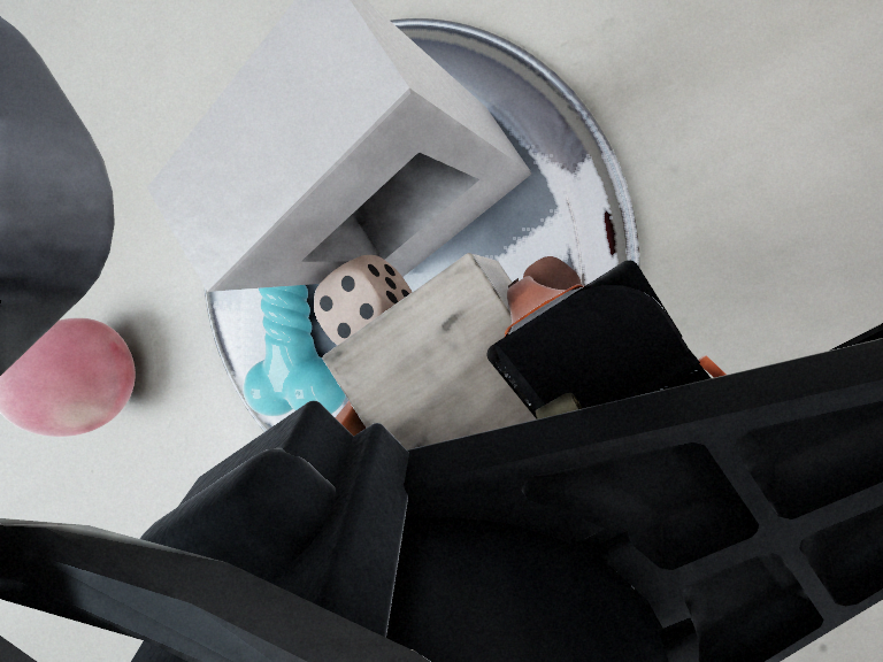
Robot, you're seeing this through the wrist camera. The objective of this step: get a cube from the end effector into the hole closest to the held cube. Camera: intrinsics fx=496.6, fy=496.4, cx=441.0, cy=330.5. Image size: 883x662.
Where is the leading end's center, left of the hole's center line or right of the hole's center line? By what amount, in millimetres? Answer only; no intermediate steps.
8.9 mm left
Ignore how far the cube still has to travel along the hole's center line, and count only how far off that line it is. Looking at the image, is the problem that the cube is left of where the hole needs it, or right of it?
It's left of it.
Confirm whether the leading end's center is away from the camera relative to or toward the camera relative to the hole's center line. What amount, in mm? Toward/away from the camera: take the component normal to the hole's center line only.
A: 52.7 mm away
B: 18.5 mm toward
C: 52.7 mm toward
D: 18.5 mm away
B
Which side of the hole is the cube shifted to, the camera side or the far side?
The camera side, 18.5 mm.
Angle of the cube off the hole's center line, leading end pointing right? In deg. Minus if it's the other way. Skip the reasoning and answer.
0
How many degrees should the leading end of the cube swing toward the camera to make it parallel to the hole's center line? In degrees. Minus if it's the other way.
-3
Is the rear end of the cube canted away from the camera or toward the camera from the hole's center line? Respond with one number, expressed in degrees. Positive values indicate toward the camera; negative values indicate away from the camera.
-3
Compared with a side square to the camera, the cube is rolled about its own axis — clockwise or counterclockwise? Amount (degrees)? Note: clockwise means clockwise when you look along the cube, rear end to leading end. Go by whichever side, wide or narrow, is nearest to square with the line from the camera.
16 deg counterclockwise
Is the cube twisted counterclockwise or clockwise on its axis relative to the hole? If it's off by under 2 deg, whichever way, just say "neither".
clockwise
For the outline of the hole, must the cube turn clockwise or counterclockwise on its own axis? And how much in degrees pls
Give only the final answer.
9 deg counterclockwise
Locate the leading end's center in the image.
(419, 302)
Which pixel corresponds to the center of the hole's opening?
(397, 217)
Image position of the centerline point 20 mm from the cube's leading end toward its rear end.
(455, 359)
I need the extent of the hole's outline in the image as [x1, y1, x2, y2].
[300, 152, 479, 261]
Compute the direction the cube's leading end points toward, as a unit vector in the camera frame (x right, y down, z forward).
[-0.54, -0.84, 0.06]
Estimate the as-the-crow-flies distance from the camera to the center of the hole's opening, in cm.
17.4 cm
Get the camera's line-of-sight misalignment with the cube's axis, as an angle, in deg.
83
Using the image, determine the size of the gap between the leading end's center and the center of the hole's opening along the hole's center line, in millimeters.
32.3
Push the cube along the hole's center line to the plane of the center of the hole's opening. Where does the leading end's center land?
(362, 214)
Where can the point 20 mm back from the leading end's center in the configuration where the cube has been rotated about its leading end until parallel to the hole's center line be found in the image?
(455, 359)
